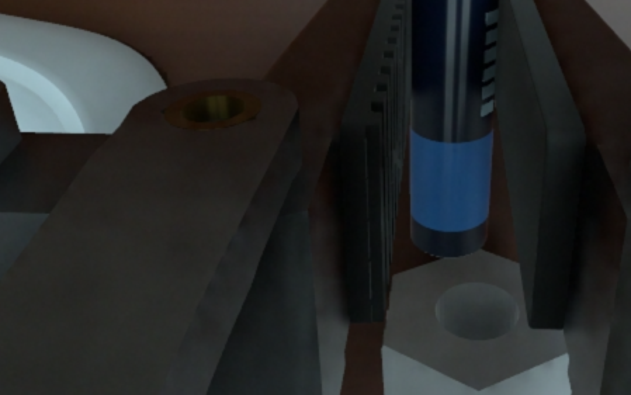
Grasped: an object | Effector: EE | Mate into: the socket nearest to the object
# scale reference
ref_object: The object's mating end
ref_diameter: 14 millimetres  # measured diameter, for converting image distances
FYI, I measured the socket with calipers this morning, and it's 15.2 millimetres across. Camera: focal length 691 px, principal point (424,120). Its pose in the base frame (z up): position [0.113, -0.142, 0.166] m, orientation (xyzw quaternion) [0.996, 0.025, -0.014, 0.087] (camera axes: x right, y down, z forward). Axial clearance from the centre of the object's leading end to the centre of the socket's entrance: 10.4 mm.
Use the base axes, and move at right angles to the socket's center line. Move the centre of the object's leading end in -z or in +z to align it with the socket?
+z
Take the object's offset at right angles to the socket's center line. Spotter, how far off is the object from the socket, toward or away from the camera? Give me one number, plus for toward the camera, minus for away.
-5.9 mm
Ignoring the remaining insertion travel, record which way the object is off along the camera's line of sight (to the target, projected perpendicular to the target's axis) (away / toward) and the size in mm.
Away, 5.9 mm
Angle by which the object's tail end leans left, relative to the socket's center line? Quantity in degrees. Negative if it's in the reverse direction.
-1
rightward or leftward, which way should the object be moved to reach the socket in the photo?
rightward
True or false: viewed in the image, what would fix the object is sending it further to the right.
True
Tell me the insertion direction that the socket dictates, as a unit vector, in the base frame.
[0.05, -0.96, -0.28]
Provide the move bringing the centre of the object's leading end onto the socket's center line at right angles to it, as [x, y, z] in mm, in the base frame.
[5.3, -1.4, 5.8]
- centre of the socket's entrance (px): (477,309)
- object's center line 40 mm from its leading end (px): (454,35)
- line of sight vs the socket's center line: 48 degrees
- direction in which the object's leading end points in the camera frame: [-0.01, 0.90, 0.43]
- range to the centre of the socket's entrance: 13.1 cm
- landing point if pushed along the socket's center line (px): (448,287)
